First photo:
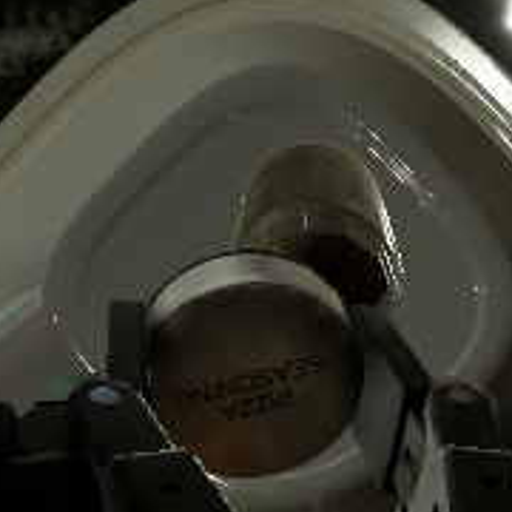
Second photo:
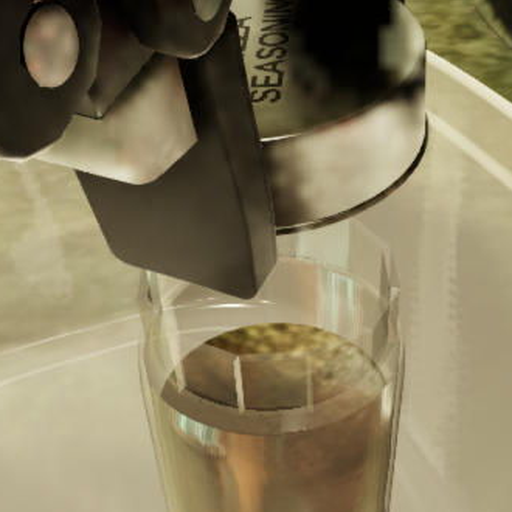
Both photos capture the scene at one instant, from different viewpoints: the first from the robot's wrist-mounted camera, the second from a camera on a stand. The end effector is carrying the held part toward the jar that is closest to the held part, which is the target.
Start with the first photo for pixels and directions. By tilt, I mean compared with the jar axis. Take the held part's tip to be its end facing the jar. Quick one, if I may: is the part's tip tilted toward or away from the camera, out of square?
Toward

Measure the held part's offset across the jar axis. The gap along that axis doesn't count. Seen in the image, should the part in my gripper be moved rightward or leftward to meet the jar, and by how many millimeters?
Rightward, 13 mm

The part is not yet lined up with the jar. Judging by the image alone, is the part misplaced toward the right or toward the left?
Toward the left

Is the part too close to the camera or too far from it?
Too far

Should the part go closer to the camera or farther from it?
Closer

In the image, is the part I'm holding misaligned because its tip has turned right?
No
